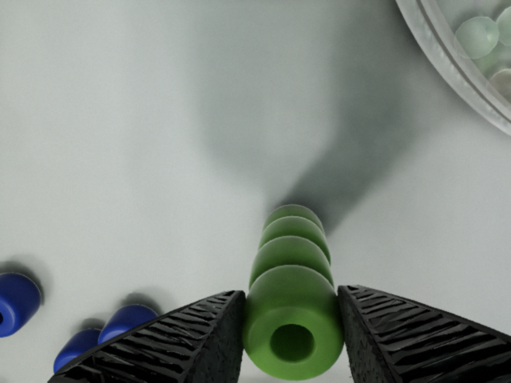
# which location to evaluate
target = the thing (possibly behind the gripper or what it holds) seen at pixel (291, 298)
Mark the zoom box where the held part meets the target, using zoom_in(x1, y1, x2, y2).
zoom_in(200, 200, 370, 370)
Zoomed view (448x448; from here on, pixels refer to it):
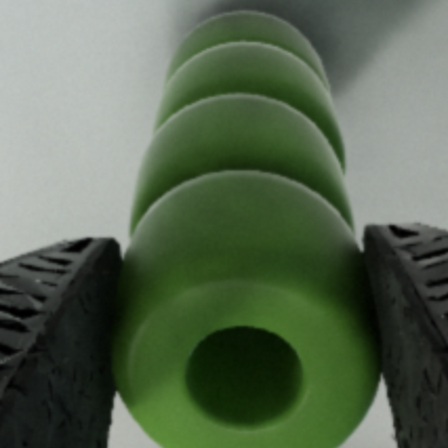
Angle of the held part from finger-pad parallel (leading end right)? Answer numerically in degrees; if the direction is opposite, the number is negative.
0
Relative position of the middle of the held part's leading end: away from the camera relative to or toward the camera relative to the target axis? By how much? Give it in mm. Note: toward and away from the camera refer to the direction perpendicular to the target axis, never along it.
0 mm
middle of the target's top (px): [242, 258]
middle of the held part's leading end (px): [242, 264]
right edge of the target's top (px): [353, 255]
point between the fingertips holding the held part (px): [241, 262]
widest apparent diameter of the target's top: 220 px
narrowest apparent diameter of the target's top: 187 px
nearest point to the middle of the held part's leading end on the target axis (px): [242, 266]
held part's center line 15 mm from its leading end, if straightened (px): [246, 350]
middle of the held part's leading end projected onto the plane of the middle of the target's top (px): [242, 256]
